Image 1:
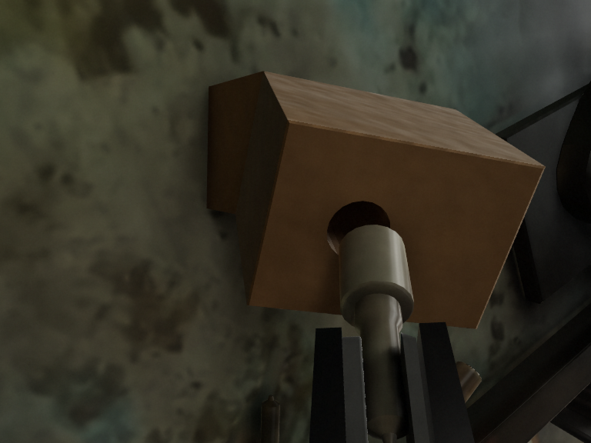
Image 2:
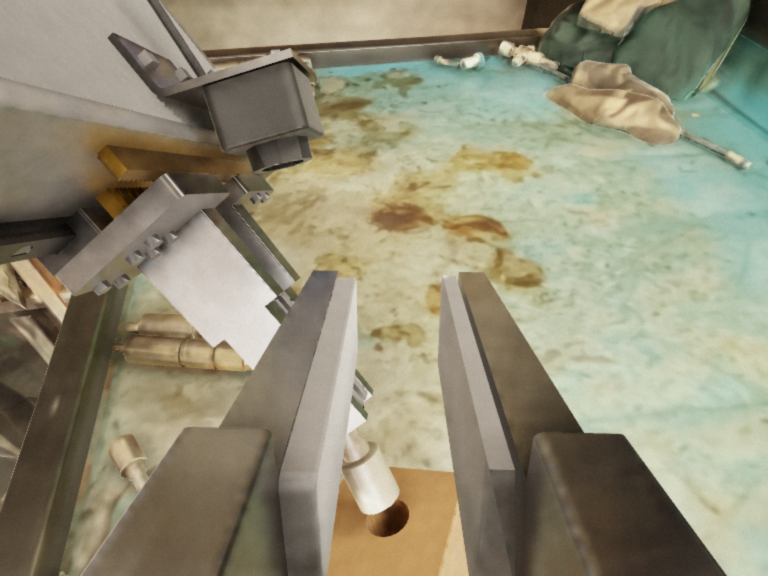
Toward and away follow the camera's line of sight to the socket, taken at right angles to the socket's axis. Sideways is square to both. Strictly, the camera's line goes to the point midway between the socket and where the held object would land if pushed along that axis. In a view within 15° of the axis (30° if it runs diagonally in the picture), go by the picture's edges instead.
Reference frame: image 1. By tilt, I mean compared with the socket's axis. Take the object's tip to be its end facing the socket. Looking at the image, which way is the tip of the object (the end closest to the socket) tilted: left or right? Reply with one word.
right
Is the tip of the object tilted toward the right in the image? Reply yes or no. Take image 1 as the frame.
yes
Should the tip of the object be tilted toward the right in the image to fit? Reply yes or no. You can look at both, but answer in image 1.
no
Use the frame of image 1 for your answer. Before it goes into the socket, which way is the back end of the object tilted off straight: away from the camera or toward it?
The back end is tilted 6° away from the camera.
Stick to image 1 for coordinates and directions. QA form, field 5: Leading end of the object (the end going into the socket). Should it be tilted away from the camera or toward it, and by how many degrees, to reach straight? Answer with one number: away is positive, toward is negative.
6°
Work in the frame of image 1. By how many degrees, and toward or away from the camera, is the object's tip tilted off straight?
6 degrees, toward the camera.
